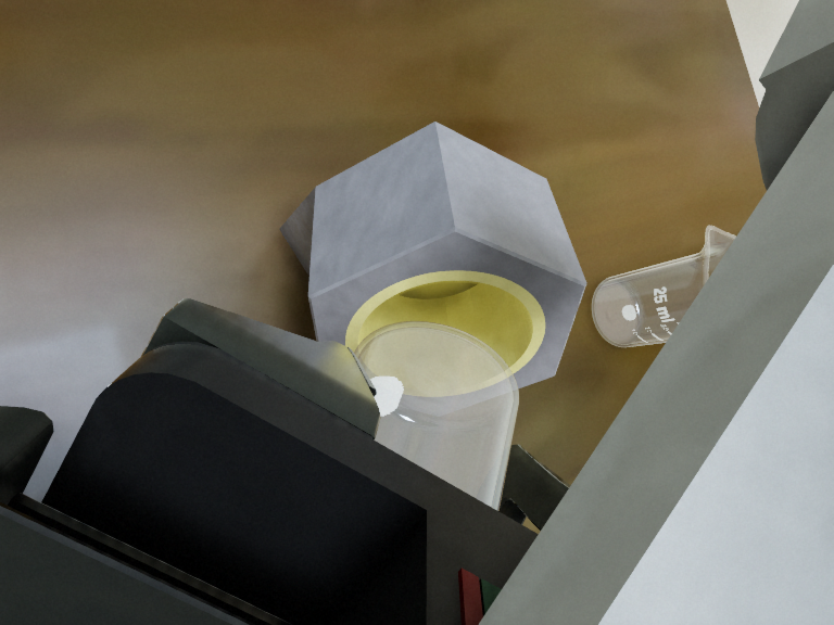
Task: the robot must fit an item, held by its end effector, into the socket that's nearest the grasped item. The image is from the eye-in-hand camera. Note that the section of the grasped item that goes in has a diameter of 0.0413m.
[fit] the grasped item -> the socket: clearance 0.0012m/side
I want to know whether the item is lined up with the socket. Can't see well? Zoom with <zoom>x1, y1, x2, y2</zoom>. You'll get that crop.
<zoom>260, 170, 620, 530</zoom>
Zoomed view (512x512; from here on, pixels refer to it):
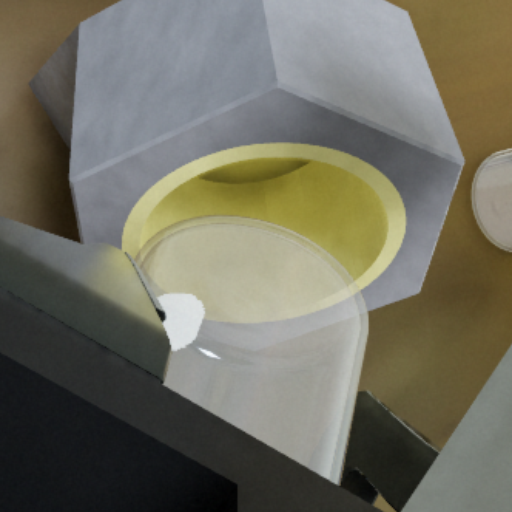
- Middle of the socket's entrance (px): (264, 244)
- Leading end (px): (252, 290)
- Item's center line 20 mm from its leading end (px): (220, 387)
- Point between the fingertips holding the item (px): (227, 350)
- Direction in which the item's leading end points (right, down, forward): [0.27, -0.68, 0.68]
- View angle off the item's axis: 52°
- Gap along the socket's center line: 7.5 mm
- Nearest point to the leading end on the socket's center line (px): (269, 279)
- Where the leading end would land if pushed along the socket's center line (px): (248, 255)
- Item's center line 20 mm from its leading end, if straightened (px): (265, 395)
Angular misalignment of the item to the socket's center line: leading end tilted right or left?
Right
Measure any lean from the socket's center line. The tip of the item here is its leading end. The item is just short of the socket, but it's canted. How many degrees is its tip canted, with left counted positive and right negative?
-20°
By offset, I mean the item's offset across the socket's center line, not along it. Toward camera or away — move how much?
2.6 mm toward the camera.
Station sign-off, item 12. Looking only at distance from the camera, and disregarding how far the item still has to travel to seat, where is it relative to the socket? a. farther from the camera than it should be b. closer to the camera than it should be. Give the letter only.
a
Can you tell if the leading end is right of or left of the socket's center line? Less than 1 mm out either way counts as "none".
Left
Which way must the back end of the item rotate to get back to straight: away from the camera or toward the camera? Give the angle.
Away from the camera, 6°
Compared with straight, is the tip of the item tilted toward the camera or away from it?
The tip is tilted 6° away from the camera.
